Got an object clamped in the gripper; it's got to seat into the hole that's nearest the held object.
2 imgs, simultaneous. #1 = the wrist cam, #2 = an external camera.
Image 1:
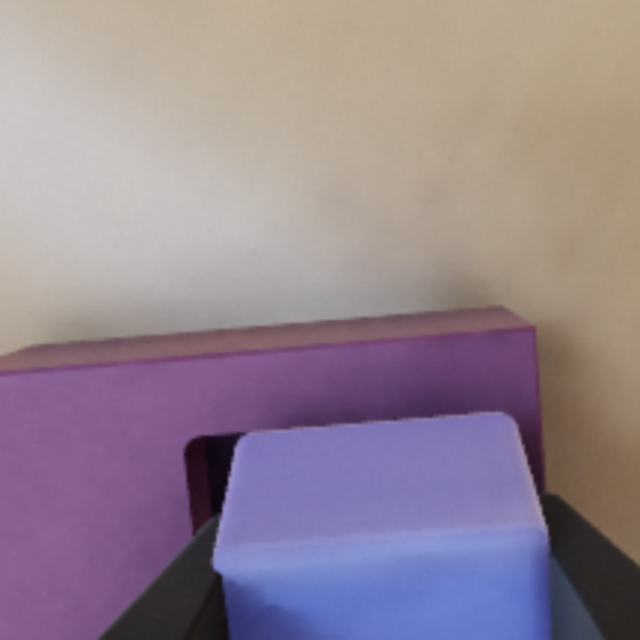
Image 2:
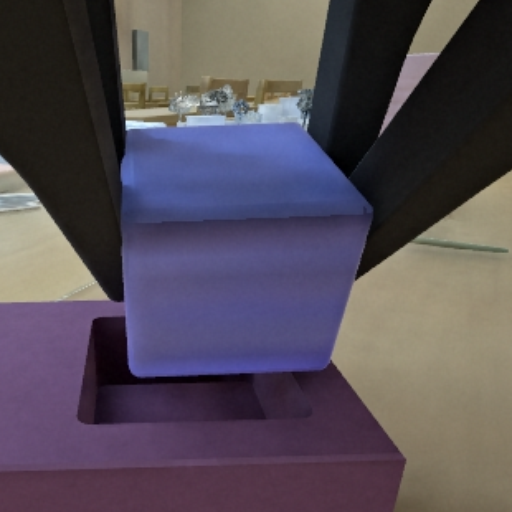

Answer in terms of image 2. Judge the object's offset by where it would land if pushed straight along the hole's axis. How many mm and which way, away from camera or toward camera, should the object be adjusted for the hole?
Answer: 5 mm toward the camera.
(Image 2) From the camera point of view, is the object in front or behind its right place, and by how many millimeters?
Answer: Behind, 5 mm
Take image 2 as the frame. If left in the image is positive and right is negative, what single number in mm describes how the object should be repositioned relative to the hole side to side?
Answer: +5 mm
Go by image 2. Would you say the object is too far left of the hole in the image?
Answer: No
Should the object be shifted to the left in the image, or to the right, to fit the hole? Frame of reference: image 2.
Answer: It should be shifted to the left.
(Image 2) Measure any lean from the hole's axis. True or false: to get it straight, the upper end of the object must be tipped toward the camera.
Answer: False
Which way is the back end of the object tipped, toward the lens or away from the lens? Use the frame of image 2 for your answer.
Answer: Toward the lens
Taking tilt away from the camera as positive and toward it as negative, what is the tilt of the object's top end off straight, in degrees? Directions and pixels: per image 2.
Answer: -15°
